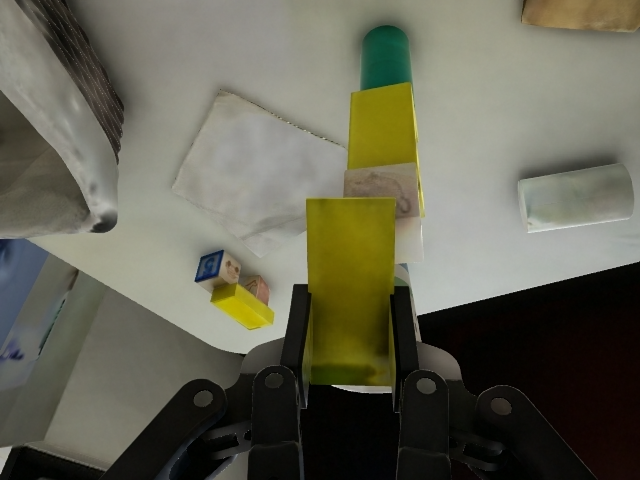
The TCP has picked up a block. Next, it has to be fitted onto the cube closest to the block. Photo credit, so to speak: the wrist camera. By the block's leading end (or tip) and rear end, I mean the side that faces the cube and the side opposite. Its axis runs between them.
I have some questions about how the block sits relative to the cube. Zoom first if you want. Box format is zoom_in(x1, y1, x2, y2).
zoom_in(250, 170, 510, 430)
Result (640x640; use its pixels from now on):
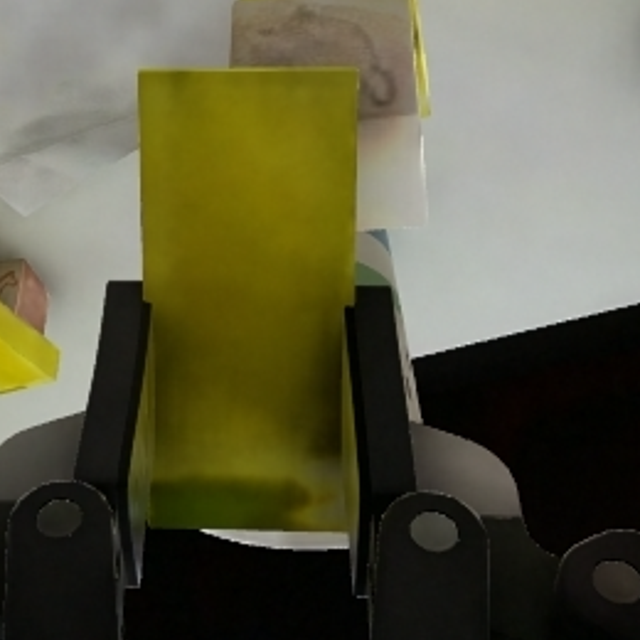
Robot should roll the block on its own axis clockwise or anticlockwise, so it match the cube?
anticlockwise
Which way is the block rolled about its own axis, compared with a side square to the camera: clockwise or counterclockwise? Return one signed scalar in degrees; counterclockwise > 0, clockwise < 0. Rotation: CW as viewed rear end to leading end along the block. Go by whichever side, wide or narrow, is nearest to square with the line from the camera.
2
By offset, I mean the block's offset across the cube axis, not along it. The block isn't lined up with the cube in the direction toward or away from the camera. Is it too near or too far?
Too near
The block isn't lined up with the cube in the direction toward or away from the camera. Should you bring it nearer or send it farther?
Farther
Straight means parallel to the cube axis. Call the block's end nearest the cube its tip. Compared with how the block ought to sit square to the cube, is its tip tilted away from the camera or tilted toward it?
Away from the camera
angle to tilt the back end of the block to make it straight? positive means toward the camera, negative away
-14°
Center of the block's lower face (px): (249, 239)
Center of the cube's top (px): (331, 181)
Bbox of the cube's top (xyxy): [221, 112, 432, 241]
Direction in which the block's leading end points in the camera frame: [0.07, -0.61, 0.79]
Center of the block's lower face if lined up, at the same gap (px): (332, 249)
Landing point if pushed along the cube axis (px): (252, 172)
